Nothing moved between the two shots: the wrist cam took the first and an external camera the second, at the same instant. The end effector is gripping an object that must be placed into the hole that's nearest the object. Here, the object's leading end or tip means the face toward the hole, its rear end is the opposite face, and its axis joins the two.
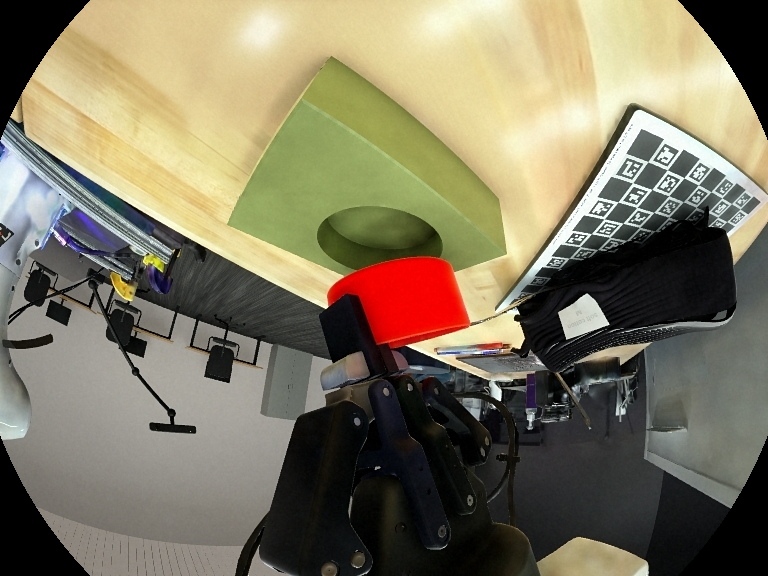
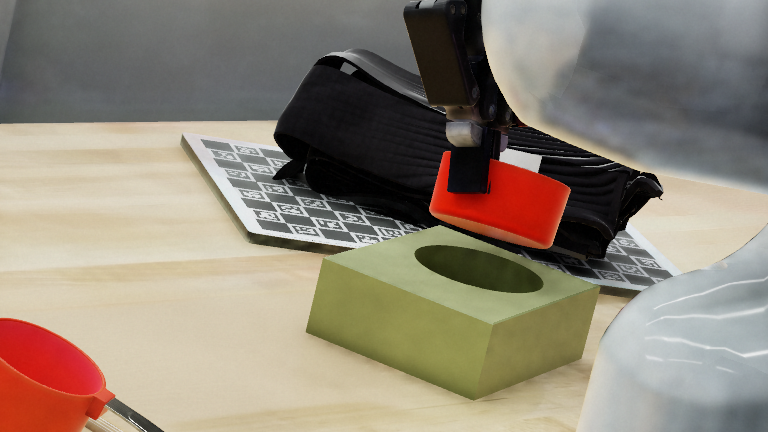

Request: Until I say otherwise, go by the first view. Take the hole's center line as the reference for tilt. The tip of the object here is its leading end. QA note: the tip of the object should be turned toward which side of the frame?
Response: Right
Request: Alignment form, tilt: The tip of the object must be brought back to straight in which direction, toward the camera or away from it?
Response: The tip must be brought back 7.6° away from the camera.
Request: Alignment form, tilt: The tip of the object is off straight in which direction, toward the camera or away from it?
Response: The tip is off straight by 7.6° toward the camera.
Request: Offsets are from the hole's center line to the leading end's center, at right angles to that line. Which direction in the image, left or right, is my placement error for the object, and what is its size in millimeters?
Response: Right, 7.9 mm
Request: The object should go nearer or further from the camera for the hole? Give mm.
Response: Nearer, 2.4 mm.
